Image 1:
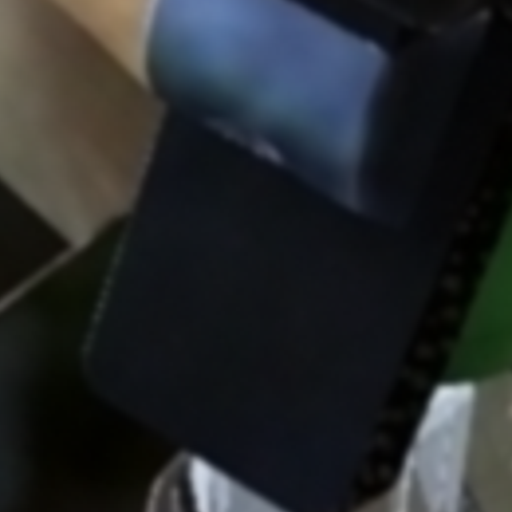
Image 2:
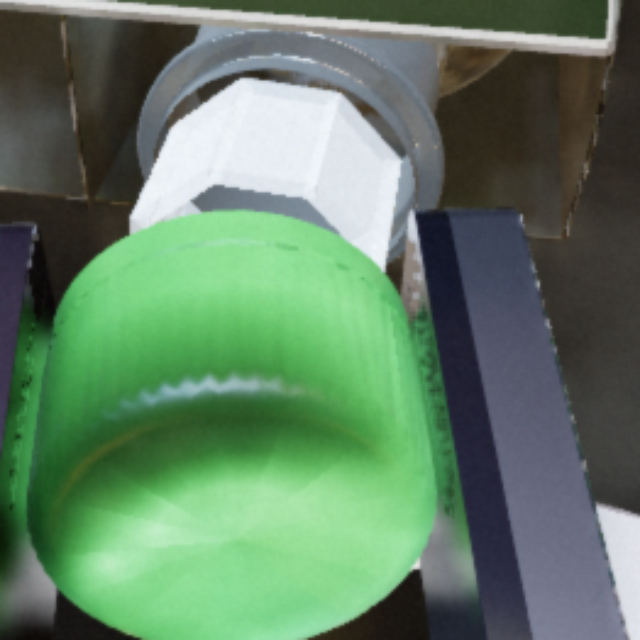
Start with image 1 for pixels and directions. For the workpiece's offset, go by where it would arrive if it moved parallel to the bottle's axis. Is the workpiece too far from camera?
No

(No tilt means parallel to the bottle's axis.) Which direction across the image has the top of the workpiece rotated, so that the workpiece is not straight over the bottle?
Right

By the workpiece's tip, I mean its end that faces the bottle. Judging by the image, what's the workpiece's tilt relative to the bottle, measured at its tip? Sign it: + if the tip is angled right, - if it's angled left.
-5°

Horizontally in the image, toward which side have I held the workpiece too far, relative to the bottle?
The right.

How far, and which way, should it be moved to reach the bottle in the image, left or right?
1.3 mm left

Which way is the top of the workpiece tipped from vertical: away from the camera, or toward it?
away

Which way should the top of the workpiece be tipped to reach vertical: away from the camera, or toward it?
toward
